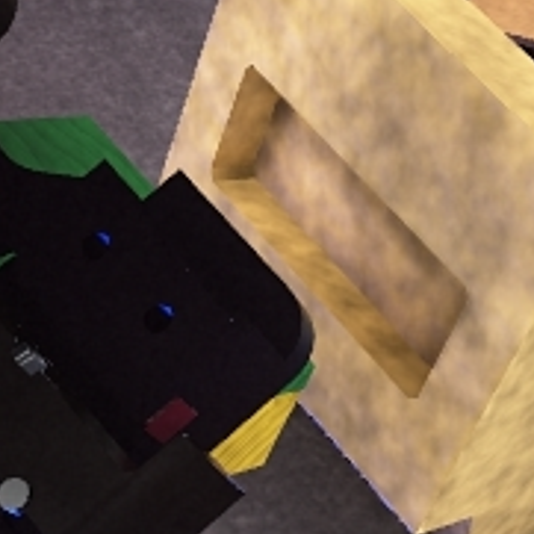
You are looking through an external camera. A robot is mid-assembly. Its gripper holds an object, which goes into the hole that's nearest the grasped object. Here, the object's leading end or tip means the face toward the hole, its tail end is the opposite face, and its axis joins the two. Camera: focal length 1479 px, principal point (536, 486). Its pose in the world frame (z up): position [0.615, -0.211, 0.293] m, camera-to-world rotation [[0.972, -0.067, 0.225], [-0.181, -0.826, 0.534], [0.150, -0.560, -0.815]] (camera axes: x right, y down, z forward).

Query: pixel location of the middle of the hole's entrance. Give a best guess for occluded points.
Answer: (330, 230)
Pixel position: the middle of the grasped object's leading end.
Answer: (178, 287)
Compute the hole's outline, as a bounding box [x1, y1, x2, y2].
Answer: [207, 60, 471, 405]
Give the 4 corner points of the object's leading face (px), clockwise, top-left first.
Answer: (90, 110), (322, 364), (267, 467), (52, 219)
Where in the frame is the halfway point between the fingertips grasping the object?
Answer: (57, 331)
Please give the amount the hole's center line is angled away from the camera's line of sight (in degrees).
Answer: 49.0 degrees
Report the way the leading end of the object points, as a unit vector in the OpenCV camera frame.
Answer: [0.60, -0.24, 0.77]
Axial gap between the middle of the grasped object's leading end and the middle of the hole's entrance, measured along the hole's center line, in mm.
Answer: 34.0 mm
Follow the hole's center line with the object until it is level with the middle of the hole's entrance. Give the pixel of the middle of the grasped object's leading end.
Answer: (315, 266)
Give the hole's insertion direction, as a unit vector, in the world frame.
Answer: [0.81, 0.45, -0.37]
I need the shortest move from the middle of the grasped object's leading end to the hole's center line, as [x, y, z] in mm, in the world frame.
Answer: [2.8, 1.8, 8.5]
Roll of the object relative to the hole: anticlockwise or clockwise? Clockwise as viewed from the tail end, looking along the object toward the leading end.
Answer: Clockwise
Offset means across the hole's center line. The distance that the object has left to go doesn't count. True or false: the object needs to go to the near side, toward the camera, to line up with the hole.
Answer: True
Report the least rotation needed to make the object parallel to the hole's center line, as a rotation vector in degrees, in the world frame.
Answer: [0, -2, -3]
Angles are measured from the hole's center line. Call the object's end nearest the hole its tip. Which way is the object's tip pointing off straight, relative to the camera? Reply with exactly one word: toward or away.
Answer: away
